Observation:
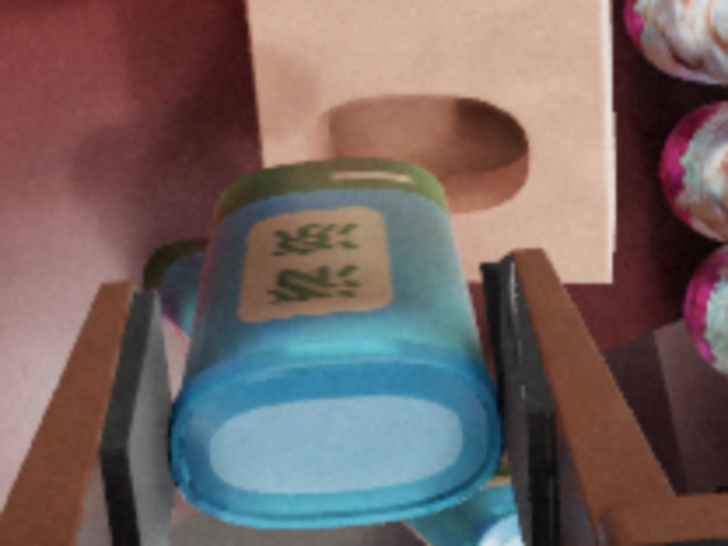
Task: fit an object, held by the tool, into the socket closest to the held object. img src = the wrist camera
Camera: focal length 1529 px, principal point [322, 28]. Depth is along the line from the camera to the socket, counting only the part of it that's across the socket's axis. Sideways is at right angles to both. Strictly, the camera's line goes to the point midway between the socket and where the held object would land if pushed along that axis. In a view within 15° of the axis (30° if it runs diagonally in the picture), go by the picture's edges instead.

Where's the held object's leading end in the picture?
[330, 219]
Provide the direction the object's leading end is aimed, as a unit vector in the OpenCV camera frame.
[0.00, -0.23, 0.97]
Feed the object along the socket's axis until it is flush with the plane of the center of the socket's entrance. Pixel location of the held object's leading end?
[369, 136]
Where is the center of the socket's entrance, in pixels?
[416, 155]
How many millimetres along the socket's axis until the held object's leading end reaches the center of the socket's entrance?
37.8 mm
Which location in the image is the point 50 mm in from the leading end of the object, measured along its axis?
[333, 347]
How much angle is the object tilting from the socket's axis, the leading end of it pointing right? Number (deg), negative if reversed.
-9
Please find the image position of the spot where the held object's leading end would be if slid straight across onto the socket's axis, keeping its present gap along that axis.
[384, 241]
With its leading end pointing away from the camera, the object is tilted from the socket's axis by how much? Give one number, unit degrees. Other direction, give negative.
8
